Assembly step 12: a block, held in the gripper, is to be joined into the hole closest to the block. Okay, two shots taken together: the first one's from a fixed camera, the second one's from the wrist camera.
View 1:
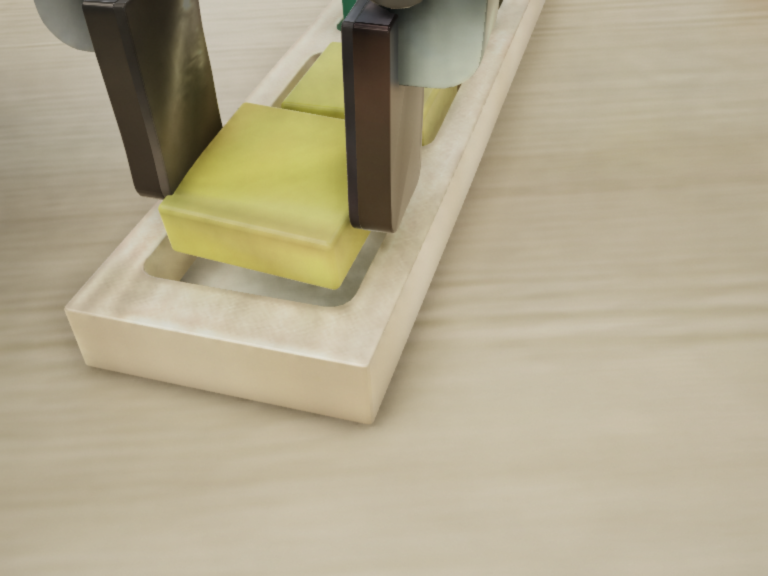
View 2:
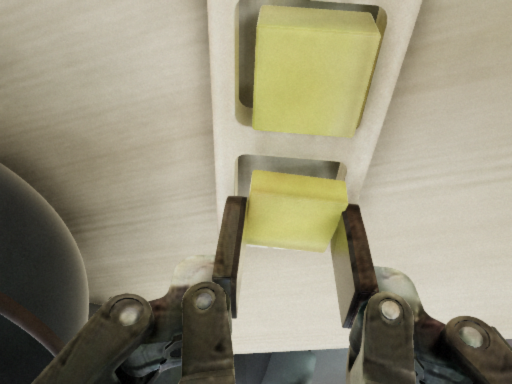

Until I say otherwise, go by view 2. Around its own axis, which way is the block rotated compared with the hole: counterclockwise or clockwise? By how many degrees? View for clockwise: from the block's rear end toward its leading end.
4 degrees clockwise
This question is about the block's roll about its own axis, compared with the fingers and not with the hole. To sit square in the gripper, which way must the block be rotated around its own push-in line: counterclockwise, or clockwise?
It must be rotated counterclockwise, by 6 degrees.
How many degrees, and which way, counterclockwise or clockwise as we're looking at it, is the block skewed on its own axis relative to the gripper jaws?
6 degrees clockwise
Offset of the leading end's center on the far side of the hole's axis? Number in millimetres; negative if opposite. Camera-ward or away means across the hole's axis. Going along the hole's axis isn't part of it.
0
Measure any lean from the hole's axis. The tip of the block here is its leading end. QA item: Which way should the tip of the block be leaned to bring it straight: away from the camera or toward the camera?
The tip should be leaned 7° away from the camera.
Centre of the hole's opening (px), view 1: x=282, y=223
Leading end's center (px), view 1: x=291, y=212
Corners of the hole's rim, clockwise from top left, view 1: x=230, y=155, x=413, y=179, x=348, y=310, x=134, y=272
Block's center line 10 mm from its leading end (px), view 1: x=283, y=169
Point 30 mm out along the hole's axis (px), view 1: x=258, y=73
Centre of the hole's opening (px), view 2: x=286, y=198
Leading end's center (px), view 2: x=291, y=202
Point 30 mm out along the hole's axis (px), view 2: x=284, y=263
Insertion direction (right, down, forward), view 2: [0.07, -0.68, 0.73]
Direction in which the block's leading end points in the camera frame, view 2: [0.07, -0.76, 0.64]
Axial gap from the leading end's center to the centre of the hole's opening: 2 mm
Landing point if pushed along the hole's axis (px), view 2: x=291, y=198
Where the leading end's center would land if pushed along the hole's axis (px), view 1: x=293, y=222
